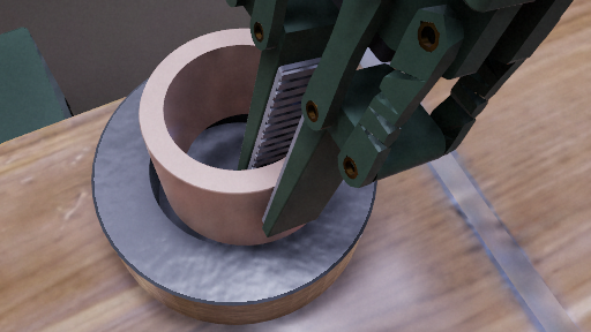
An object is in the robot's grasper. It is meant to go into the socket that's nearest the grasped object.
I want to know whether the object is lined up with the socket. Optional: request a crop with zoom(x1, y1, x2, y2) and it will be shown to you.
zoom(100, 20, 410, 330)
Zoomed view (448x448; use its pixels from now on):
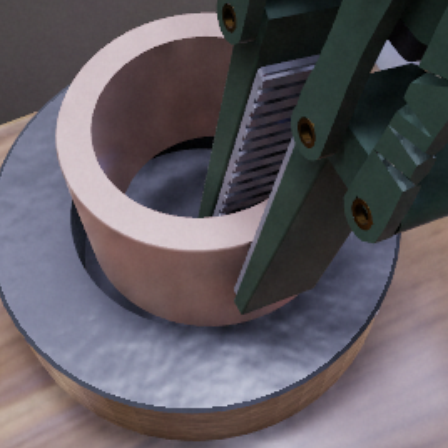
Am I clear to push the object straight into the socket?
No. Tilt the object's upper end 2.2° to the right and 3.0° toward the viewer, pivoting on its lower end. Move the object 5 mm to the left and 4 mm away from the viewer. Then slide it straight in.
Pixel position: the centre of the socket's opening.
(197, 208)
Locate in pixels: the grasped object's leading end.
(214, 212)
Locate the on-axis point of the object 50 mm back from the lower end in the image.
(203, 121)
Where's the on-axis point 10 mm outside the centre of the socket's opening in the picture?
(196, 194)
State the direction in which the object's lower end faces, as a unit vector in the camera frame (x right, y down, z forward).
[-0.01, 0.50, 0.87]
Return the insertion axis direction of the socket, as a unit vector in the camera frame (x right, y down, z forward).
[-0.05, 0.45, 0.89]
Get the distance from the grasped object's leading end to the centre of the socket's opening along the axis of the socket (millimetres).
5 mm
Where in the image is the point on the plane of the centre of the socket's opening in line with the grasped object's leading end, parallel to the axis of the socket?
(214, 219)
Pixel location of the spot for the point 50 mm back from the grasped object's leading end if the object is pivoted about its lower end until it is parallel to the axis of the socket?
(210, 128)
